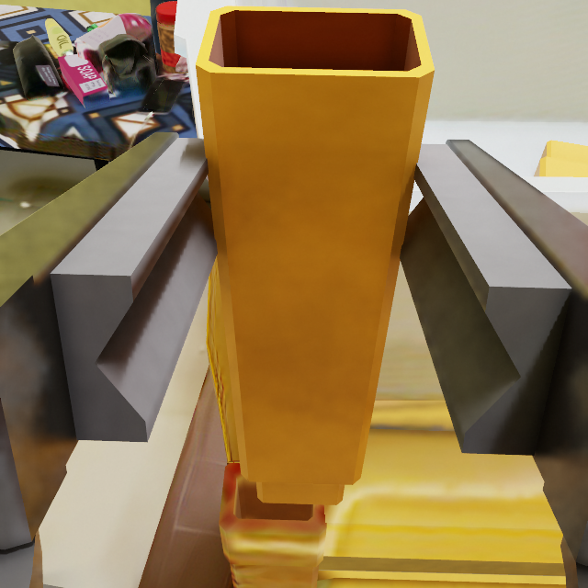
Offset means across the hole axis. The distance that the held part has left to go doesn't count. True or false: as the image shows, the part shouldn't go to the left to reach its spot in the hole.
False
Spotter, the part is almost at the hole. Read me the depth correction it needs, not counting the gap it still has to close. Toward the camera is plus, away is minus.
-5.6 mm
